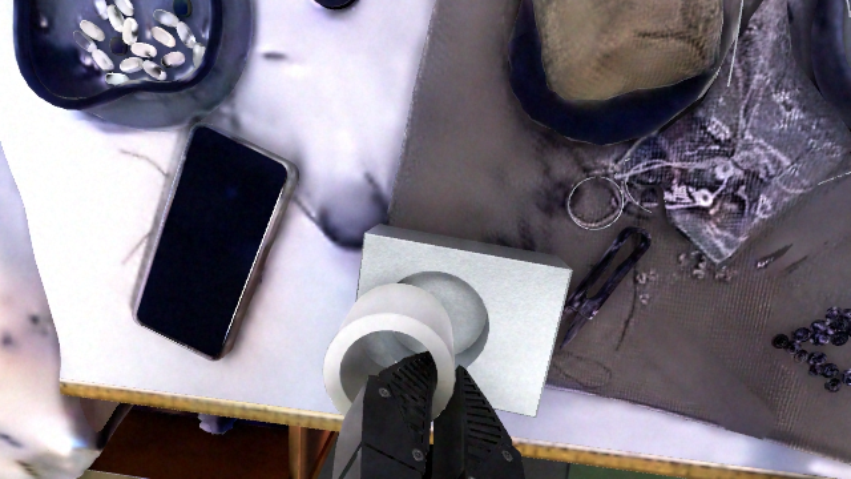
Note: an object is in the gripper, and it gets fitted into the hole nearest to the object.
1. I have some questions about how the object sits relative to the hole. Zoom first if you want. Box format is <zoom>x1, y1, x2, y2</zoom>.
<zoom>260, 200, 530, 470</zoom>
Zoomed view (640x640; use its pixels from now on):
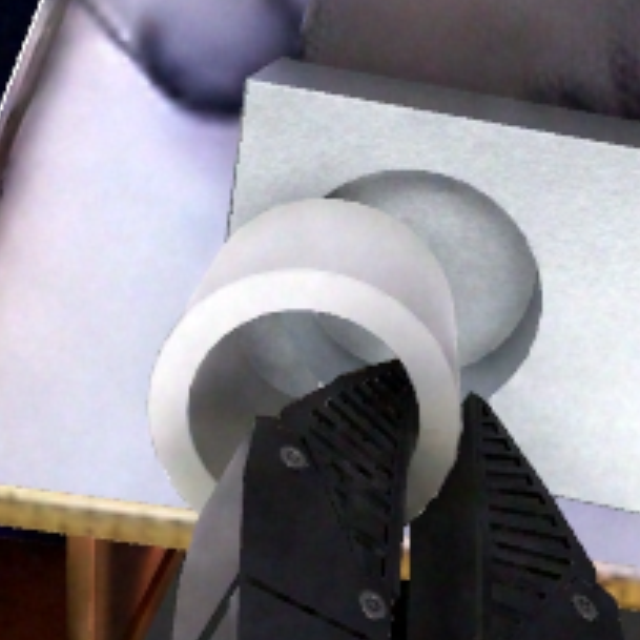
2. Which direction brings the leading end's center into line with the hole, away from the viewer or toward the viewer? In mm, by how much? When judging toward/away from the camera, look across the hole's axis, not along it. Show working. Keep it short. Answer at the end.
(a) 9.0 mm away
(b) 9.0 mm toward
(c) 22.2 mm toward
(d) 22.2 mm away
Leading end at x=327, y=319, hole at x=408, y=297
Gap along the axis ≈ 7.3 mm
Pushed straight in, it lands at x=331, y=307
Its miss has a component of 32.6 px away from the viewer
Scale that way ≈ 3.62 px/mm
Offset = 32.6 / 3.62 = 9.0 mm
Answer: b
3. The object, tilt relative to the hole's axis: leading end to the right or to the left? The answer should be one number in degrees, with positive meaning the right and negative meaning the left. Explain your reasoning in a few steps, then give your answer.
Leading end at x=327, y=319
30 mm back along its center line: x=312, y=379
If it were straight, that would be at x=303, y=377
The difference has a component of 9.0 px to the right
At about 4.56 px/mm, that's 9.0 / 4.56 = 2.0 mm
Its tail end leans asin(2.0 / 30) = 4° that way, so its leading end points to the left
Answer: -4
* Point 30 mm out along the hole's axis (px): x=397, y=350
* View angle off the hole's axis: 23°
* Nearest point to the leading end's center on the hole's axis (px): x=406, y=309
